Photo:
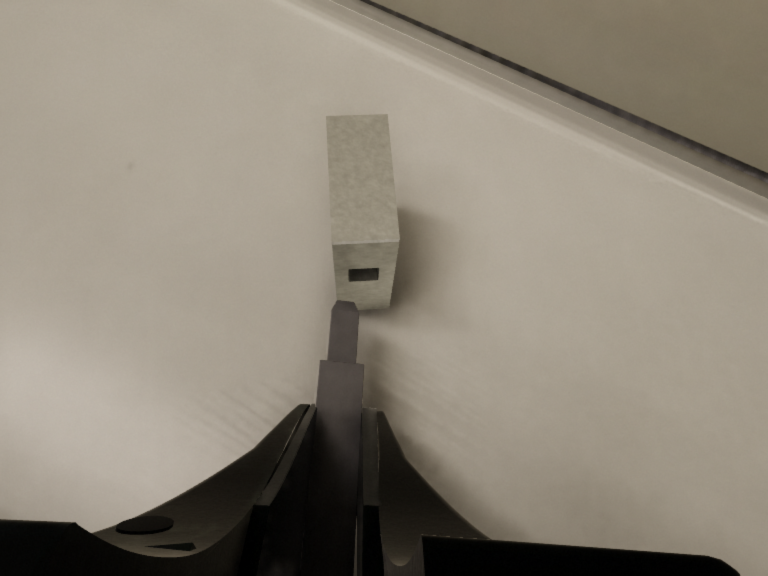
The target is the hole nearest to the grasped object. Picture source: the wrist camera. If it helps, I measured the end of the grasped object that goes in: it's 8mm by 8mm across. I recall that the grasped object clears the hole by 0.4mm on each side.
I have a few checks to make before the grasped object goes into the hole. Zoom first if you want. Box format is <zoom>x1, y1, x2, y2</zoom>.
<zoom>250, 240, 450, 440</zoom>
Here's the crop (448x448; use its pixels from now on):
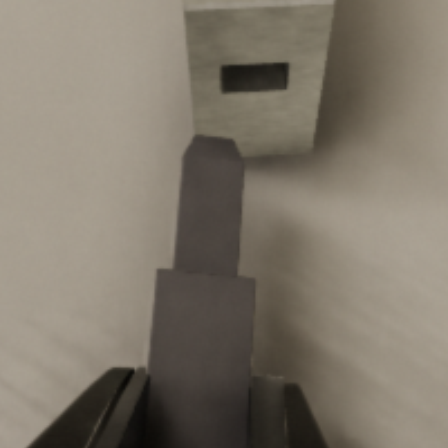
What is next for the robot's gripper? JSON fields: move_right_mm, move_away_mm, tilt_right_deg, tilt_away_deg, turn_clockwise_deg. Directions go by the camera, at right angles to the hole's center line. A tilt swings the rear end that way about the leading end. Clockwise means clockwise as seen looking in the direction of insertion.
{"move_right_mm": 6.0, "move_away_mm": -4.8, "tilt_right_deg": 6, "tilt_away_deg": 6, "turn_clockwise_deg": -8}
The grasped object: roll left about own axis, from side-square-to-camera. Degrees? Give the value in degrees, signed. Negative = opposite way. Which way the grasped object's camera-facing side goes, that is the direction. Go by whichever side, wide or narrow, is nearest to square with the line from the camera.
-5
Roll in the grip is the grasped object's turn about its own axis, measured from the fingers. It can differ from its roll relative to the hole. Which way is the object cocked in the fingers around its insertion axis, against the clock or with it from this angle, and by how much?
With the clock, 8°
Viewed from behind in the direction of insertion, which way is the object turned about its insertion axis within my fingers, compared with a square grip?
Clockwise
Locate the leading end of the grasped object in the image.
(211, 144)
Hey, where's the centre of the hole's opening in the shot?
(254, 78)
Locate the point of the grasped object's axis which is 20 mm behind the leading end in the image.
(201, 289)
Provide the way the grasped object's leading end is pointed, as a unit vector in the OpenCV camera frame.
[0.03, -0.88, 0.48]
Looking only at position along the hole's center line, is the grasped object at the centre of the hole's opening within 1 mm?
no
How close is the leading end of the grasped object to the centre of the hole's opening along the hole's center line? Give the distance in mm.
6.9 mm
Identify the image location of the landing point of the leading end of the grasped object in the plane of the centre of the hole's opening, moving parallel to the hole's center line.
(209, 95)
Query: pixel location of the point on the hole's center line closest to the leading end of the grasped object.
(257, 127)
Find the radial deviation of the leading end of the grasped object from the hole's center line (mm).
7.7
